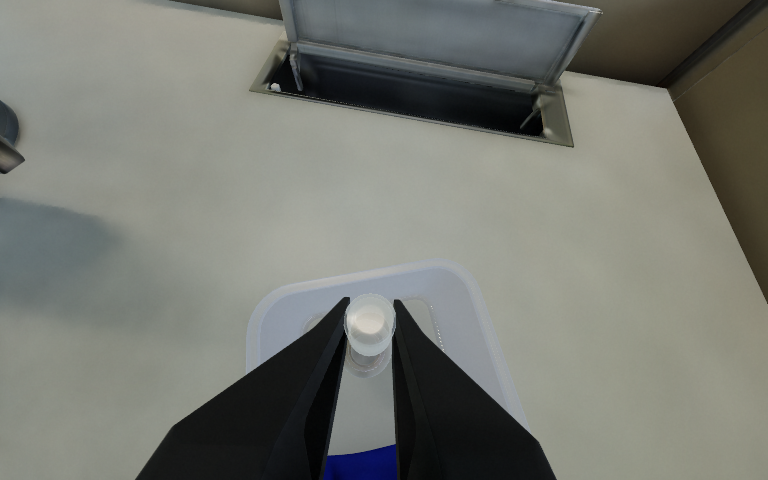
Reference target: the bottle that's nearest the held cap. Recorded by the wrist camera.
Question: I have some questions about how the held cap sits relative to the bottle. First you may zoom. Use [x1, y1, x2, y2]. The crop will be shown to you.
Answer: [320, 280, 430, 390]
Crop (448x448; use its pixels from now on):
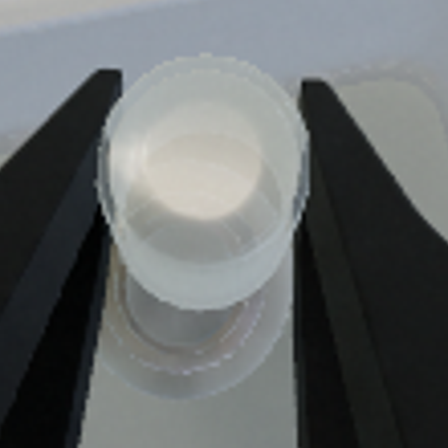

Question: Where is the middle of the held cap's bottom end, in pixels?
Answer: [203, 212]

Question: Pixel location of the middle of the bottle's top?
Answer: [181, 283]

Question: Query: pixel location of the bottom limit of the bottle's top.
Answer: [179, 347]

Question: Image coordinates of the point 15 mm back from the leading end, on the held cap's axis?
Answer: [204, 183]

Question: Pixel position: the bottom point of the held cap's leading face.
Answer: [201, 311]

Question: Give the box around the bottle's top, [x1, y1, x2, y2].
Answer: [125, 223, 237, 346]

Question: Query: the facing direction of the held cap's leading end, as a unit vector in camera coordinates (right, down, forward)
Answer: [-0.05, 0.54, 0.84]

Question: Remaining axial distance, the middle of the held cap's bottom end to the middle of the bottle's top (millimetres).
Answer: Unclear from nearly end-on: roughly 0 to 9 mm. A look from the side would help.

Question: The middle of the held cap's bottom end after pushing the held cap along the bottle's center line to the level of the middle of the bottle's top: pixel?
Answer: [203, 213]

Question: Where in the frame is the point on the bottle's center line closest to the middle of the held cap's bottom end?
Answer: [181, 284]

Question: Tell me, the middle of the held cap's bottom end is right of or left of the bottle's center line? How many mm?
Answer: 2 mm right

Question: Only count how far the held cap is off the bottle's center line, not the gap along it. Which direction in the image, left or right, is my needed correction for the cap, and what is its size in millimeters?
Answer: Left, 2 mm

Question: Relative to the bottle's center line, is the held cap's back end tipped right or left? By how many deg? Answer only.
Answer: 1 degree left

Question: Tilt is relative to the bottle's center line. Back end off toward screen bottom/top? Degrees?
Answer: Toward screen top, 9°

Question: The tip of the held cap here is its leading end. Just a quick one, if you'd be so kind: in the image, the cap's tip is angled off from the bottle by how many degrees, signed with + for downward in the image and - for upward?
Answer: +9°

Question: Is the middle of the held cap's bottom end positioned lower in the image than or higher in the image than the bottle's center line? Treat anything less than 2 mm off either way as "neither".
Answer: Higher
